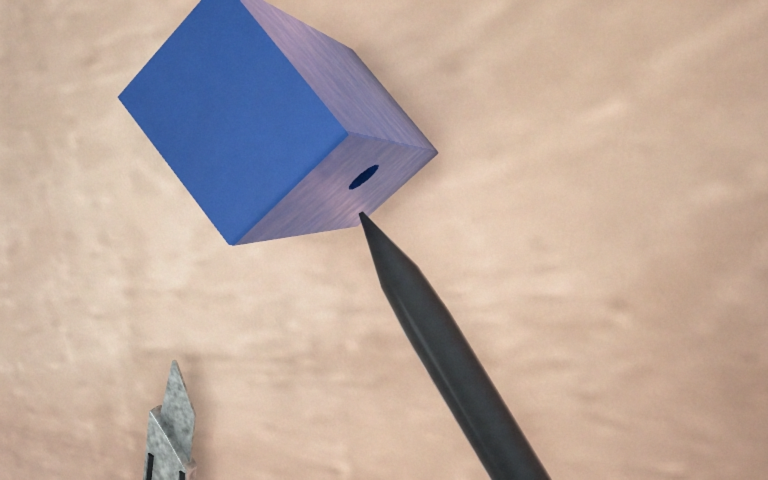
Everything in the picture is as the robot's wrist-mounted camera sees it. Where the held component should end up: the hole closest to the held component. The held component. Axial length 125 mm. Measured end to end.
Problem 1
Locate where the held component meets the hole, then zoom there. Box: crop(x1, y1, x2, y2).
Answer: crop(250, 90, 500, 340)
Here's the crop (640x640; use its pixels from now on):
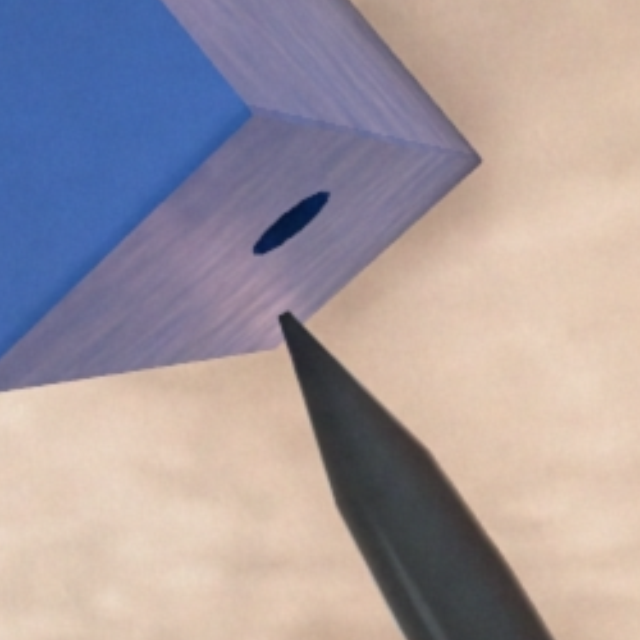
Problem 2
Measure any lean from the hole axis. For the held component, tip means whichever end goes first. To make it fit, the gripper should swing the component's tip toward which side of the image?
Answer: Left
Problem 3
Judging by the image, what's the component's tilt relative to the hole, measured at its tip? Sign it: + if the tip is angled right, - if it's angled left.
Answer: 7°
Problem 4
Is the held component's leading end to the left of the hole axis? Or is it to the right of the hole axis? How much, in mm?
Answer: left, 4.7 mm
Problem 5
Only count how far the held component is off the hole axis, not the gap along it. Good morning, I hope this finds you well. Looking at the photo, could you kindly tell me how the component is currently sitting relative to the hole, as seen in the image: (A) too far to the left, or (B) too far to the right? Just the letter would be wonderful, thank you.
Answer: A
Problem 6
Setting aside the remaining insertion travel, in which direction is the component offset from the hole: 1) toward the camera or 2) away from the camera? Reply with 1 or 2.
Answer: 1
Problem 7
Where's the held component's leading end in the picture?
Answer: (283, 314)
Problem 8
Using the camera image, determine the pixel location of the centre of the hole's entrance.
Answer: (291, 223)
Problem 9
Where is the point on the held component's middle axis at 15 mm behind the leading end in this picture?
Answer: (389, 491)
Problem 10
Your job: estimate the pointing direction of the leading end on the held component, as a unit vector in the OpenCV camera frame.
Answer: [-0.51, -0.85, 0.16]
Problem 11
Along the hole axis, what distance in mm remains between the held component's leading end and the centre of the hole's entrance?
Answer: 5.9 mm
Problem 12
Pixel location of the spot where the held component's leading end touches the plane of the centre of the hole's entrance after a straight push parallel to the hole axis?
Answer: (234, 253)
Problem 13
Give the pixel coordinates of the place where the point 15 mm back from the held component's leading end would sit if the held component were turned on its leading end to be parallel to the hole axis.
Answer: (412, 475)
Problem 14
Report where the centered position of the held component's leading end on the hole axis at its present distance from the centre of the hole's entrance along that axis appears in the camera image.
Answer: (339, 282)
